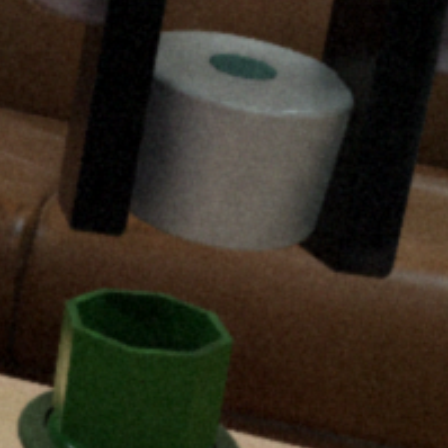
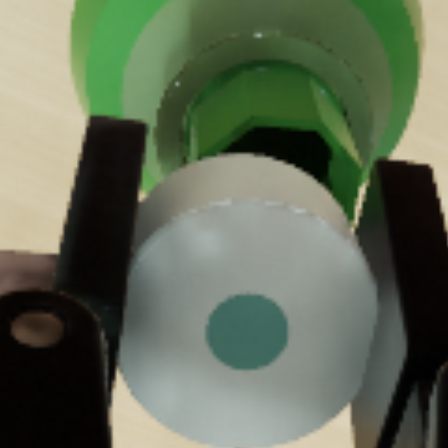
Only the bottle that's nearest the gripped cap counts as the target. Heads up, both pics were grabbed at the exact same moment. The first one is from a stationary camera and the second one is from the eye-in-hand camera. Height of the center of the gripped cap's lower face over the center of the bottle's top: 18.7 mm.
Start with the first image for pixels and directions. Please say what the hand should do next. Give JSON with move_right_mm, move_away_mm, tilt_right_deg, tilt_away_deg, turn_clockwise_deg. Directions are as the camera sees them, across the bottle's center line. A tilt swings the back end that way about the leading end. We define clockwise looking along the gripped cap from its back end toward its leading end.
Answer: {"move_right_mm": -5.8, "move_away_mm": -3.2, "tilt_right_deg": -5, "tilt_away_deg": 10, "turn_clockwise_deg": 0}
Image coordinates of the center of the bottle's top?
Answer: [147, 320]
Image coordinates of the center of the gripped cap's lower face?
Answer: [207, 199]
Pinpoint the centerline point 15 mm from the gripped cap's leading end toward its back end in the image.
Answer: [232, 104]
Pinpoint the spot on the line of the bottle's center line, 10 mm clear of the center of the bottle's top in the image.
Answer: [156, 256]
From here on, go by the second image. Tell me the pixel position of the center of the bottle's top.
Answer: [276, 194]
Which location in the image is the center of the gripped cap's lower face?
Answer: [237, 268]
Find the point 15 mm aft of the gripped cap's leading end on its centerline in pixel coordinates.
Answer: [244, 313]
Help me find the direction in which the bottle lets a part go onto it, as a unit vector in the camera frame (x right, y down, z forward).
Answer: [-0.09, -0.43, 0.90]
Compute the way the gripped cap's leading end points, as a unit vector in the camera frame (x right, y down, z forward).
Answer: [-0.08, -0.25, 0.96]
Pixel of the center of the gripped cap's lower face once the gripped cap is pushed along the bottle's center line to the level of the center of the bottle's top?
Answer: [229, 199]
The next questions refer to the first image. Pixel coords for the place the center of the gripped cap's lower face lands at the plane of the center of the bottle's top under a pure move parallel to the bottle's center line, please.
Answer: [187, 319]
